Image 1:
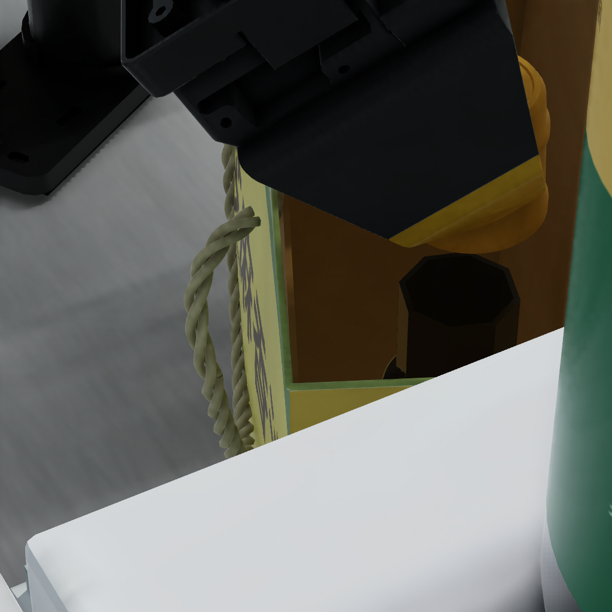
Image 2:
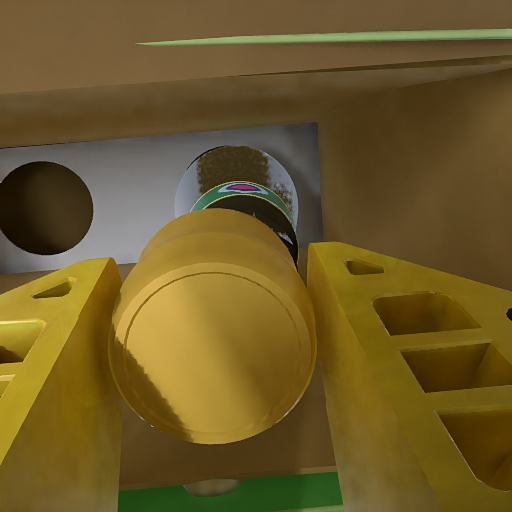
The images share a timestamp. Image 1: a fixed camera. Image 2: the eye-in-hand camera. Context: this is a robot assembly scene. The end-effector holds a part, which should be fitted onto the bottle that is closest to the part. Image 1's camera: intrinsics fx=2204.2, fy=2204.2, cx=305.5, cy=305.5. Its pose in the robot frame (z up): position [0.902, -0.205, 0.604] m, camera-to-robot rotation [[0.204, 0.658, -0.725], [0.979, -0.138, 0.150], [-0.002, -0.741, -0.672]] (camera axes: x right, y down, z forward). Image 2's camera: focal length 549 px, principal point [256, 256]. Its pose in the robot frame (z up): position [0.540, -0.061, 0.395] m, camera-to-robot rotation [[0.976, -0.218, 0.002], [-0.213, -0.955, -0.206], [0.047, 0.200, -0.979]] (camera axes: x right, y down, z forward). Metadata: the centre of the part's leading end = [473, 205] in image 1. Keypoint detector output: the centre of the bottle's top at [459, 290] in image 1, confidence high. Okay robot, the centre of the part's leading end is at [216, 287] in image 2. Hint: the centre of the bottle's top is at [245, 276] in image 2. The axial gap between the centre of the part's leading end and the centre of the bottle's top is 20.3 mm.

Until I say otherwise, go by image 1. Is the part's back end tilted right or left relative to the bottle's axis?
left

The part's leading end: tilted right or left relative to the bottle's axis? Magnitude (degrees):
right, 3°

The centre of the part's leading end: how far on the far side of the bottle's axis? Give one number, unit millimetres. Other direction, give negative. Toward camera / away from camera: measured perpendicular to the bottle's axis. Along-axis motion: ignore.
6.7

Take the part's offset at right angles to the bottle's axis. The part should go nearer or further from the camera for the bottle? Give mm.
Nearer, 6.7 mm.

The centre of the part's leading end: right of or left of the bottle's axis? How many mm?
right, 2.0 mm

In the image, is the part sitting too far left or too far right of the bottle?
Right

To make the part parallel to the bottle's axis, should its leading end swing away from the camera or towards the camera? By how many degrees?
towards, 1°
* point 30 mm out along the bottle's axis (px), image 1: [465, 190]
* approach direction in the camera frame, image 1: [0.00, 0.74, 0.67]
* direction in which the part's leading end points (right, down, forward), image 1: [0.06, 0.74, 0.68]
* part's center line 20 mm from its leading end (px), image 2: [214, 322]
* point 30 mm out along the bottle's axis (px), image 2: [249, 312]
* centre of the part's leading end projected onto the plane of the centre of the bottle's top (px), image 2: [218, 266]
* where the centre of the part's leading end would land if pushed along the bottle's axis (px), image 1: [469, 271]

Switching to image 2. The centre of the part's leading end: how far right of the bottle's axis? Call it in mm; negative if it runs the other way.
-6.5
